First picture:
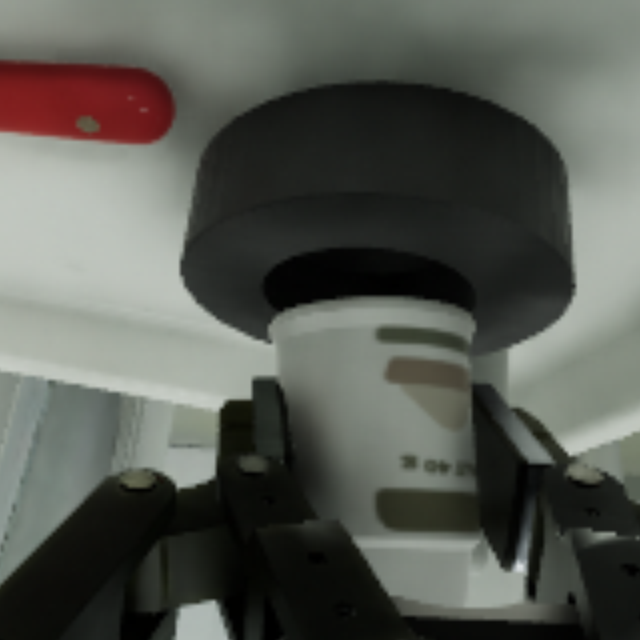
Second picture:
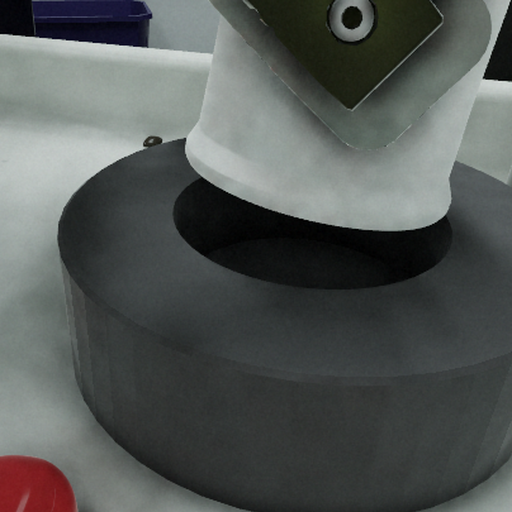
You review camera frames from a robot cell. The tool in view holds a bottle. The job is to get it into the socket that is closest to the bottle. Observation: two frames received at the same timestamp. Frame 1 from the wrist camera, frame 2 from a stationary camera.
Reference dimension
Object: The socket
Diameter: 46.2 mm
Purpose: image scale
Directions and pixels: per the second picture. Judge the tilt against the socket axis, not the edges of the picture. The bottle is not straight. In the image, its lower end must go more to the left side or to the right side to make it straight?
right
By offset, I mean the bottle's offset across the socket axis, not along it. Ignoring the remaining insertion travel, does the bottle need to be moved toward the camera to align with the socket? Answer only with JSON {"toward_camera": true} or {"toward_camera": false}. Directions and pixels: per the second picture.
{"toward_camera": true}
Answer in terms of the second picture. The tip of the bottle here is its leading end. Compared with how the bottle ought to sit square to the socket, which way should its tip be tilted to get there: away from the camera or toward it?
Away from the camera
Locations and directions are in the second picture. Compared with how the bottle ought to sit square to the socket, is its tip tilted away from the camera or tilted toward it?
Toward it
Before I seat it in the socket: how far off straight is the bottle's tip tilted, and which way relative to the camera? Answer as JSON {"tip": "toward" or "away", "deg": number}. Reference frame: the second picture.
{"tip": "toward", "deg": 7.0}
